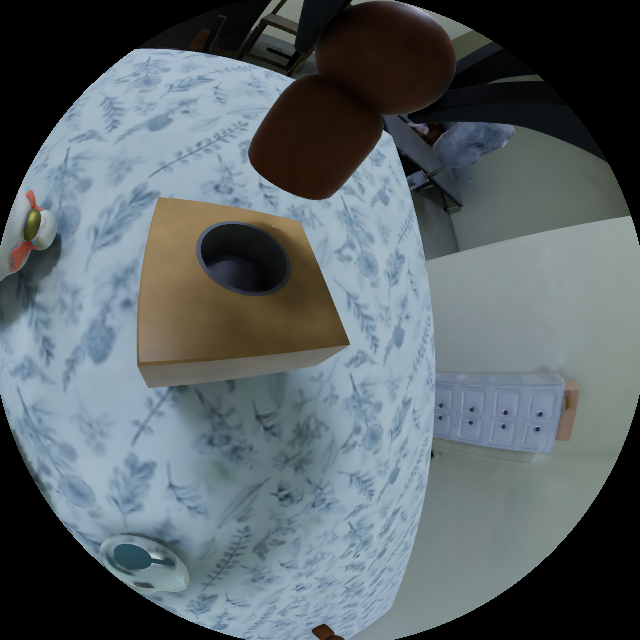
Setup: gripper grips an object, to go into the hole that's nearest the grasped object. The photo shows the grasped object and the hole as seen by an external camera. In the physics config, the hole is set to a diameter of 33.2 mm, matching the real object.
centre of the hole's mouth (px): [246, 253]
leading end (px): [289, 173]
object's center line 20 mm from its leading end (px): [325, 123]
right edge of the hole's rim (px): [286, 273]
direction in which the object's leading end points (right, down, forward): [-0.56, 0.44, 0.70]
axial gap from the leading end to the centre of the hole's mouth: 30.0 mm
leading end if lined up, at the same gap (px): [284, 184]
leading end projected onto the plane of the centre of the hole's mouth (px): [253, 237]
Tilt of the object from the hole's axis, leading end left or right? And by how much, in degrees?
1° left
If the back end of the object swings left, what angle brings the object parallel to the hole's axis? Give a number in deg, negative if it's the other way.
1
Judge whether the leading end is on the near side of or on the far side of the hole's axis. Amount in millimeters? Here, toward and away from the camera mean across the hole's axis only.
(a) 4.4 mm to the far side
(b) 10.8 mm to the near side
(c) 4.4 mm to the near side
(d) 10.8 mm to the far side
d
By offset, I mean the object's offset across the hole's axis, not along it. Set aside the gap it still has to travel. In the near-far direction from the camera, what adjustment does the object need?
Move it nearer the camera.
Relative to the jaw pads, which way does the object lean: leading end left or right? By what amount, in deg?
3° left
